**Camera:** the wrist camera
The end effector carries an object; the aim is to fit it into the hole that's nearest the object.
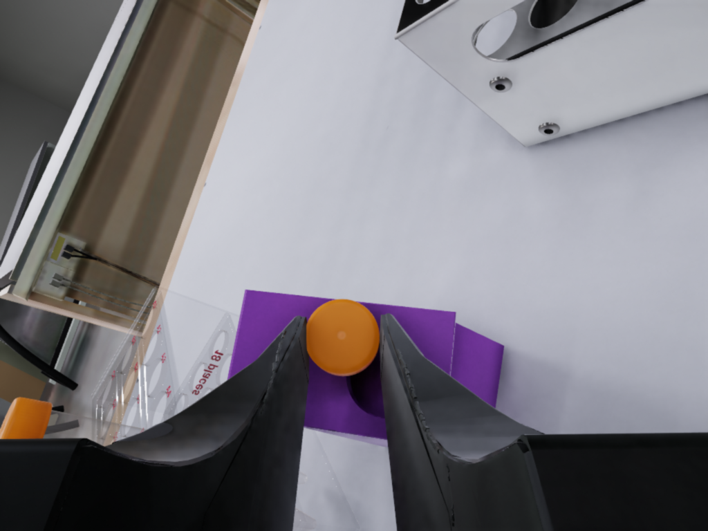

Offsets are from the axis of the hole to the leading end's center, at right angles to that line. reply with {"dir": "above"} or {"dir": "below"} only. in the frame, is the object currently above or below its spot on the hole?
{"dir": "above"}
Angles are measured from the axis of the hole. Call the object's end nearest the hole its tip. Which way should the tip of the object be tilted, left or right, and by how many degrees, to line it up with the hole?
Right, 8 degrees
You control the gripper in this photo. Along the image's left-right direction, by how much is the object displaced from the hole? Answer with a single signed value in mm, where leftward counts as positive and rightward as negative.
+12.1 mm
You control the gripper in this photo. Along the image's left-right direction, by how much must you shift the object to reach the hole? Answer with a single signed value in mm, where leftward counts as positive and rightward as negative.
-12.1 mm
